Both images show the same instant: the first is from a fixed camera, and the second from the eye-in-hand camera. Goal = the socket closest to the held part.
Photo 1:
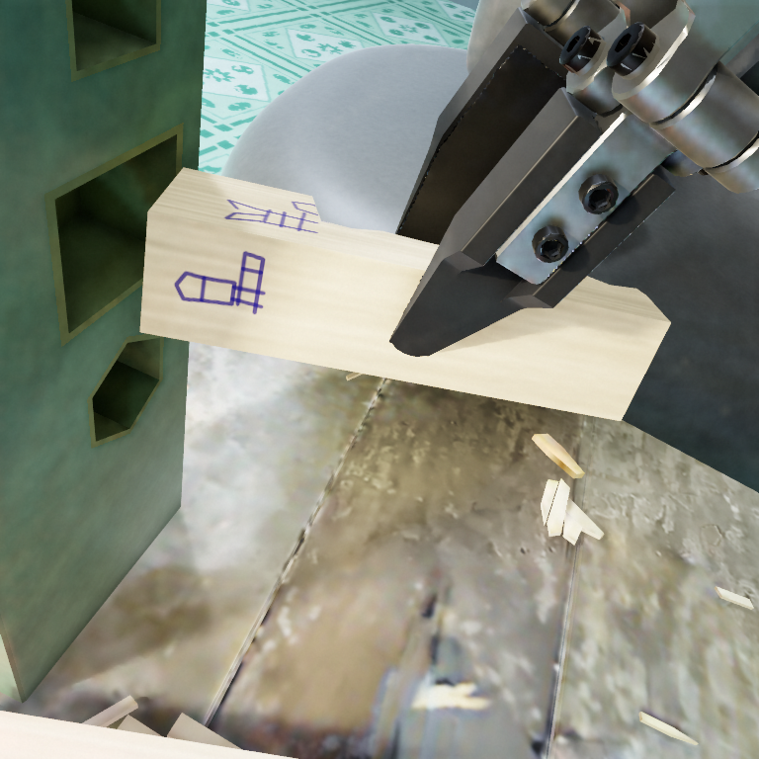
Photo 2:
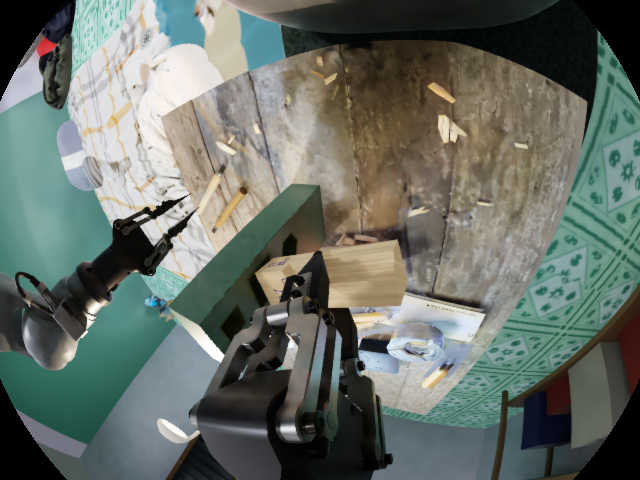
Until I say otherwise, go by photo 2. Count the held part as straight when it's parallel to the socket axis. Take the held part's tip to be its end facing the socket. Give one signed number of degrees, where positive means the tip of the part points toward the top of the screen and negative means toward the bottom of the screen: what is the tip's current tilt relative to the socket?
-12.7
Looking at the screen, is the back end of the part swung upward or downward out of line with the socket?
upward
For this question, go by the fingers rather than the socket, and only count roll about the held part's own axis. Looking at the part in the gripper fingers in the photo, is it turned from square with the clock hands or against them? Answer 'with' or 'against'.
with
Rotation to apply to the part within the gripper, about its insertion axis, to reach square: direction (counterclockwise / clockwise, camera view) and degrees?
counterclockwise, 11.4°
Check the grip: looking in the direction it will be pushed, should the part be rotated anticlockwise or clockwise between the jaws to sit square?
It should be rotated anticlockwise between the jaws.
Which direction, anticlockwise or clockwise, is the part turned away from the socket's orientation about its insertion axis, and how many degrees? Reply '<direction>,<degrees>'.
clockwise,11.7
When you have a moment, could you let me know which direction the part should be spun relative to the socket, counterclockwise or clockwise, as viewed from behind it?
Counterclockwise
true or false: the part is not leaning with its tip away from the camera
false
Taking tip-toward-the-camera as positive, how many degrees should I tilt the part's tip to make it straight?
16.6 degrees
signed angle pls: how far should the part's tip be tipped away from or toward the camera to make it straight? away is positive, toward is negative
-16.6°
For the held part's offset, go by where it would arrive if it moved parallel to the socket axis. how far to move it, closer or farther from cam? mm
farther, 1.1 mm
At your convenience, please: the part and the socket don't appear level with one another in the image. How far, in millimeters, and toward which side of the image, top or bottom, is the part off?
Toward the top, 2.3 mm
